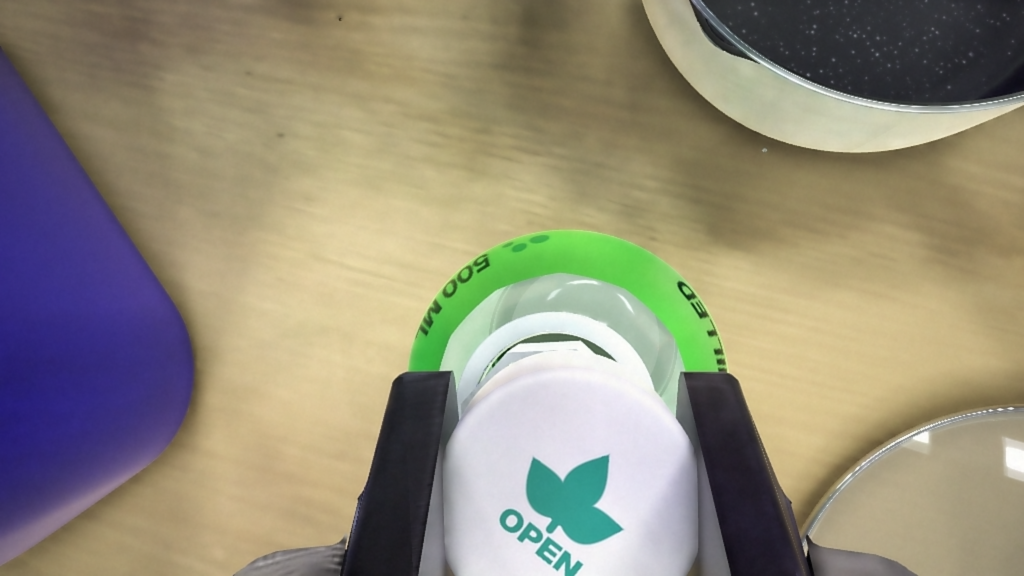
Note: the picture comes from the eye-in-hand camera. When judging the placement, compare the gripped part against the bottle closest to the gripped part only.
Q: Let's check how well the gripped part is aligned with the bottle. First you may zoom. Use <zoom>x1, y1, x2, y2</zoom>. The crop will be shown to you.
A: <zoom>330, 186, 720, 576</zoom>
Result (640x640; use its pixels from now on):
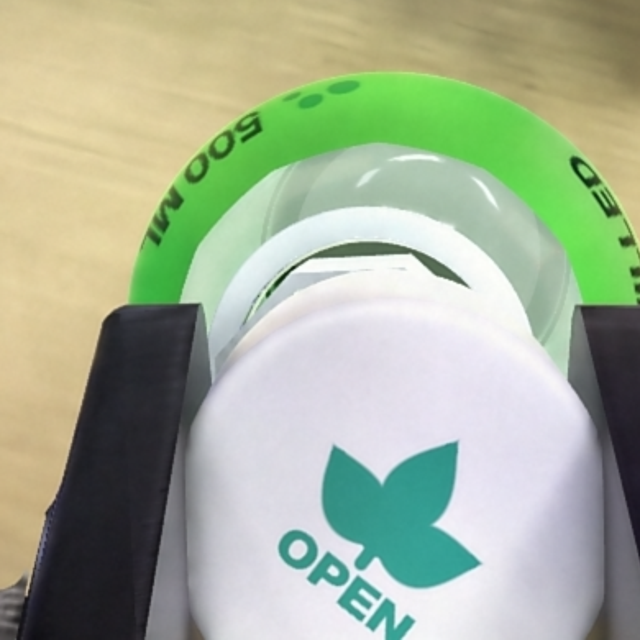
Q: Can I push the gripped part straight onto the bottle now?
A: Not yet. Swing the gripped part's rear end 3° left, pivoting on its leading end. Shift the gripped part 2.8 mm left and 3.0 mm up in the image. Then push it straight on.
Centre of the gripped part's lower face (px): (387, 455)
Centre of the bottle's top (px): (356, 409)
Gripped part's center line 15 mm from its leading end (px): (390, 500)
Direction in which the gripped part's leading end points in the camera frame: [0.05, 0.00, 1.00]
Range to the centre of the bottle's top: 11.5 cm
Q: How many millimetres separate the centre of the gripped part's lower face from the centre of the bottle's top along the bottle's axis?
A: Can't tell exactly when looking along the axis: probably 0 to 10 mm. A look from the side would help.
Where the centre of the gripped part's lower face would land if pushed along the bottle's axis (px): (389, 446)
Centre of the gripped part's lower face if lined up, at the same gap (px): (353, 416)
